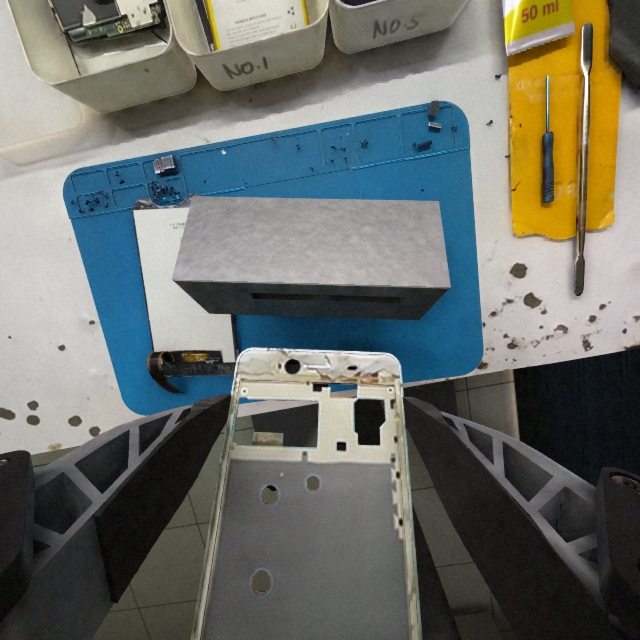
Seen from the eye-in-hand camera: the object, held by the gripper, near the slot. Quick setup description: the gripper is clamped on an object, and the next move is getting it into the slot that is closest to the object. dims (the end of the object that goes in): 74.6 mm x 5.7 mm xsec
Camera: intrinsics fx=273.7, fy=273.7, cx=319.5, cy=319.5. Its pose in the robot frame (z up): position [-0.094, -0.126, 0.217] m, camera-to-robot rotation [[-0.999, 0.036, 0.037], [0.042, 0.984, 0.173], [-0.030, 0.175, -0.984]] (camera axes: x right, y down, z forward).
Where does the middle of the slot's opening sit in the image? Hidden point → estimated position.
(326, 298)
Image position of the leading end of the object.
(319, 351)
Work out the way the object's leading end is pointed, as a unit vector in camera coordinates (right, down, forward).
[0.04, -0.92, 0.40]
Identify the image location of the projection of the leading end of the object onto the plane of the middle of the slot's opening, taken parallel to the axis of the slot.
(321, 298)
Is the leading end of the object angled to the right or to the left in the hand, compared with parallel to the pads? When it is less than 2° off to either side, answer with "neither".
neither
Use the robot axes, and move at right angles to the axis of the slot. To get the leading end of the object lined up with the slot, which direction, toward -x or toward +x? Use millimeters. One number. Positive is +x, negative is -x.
-2.3
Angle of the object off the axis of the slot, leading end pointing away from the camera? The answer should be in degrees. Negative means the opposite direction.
4
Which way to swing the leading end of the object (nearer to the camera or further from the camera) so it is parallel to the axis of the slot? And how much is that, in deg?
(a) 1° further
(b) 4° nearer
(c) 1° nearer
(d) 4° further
b
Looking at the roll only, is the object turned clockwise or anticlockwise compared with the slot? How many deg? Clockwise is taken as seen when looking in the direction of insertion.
2° clockwise
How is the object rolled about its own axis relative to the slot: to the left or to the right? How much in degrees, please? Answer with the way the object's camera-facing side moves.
2° right
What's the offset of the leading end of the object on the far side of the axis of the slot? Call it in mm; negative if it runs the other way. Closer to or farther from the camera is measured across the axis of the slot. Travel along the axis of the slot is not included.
0.5
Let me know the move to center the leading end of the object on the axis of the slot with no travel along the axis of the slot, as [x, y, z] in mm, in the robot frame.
[-2.3, -0.1, 0.4]
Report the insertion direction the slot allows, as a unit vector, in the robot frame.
[-0.06, -0.86, -0.50]
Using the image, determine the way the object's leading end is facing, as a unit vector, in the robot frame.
[-0.06, -0.83, -0.55]
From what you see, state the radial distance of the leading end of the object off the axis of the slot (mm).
2.4
